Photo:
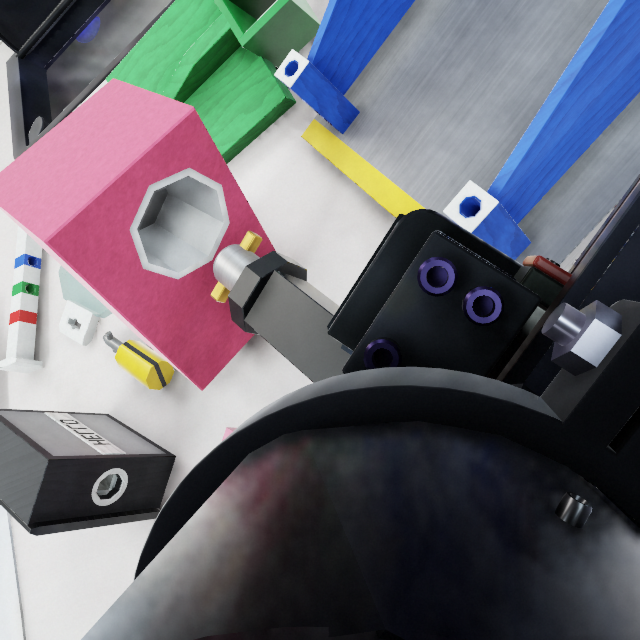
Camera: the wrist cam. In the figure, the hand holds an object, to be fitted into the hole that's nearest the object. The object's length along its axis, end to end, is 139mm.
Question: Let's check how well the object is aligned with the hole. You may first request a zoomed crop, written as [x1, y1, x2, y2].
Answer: [0, 90, 390, 480]
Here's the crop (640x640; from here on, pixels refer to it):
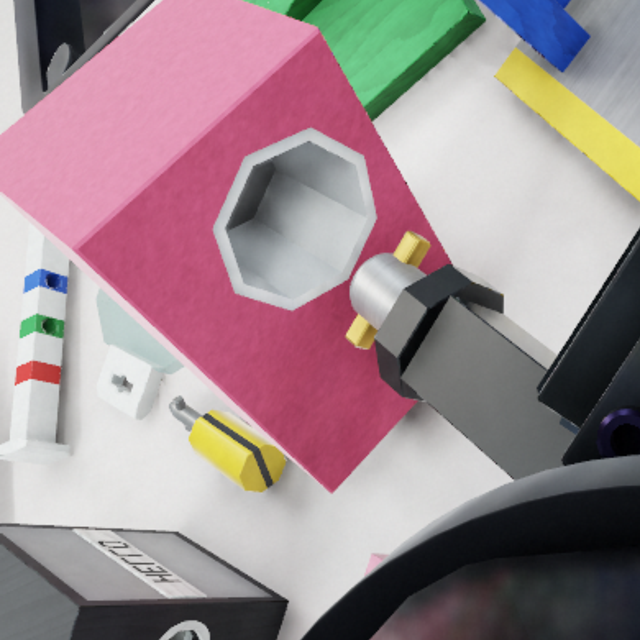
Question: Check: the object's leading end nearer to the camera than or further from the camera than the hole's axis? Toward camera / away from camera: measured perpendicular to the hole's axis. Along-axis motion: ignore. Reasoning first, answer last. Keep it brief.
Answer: Leading end at (375,281), hole at (300,223)
Gap along the axis ≈ 11.6 mm
Pushed straight in, it lands at (344,262)
Its miss has a component of 57.8 px further from the camera
Scale that way ≈ 3.54 px/mm
Offset = 57.8 / 3.54 = 16.3 mm
Answer: further
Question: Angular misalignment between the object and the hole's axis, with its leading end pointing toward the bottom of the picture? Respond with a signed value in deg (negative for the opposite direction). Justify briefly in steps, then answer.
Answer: Leading end at (375,281)
50 mm back along its center line: (528,406)
If it were straight, that would be at (535,376)
The difference has a component of 30.4 px toward the bottom of the picture
At about 5.17 px/mm, that's 30.4 / 5.17 = 5.9 mm
Its back end leans asin(5.9 / 50) = 7° that way, so its leading end points toward the top of the picture
Answer: -7
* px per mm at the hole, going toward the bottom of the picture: 4.7
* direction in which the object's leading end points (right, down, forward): [-0.68, -0.54, 0.49]
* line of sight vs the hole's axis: 39 degrees
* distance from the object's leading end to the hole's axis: 16.5 mm
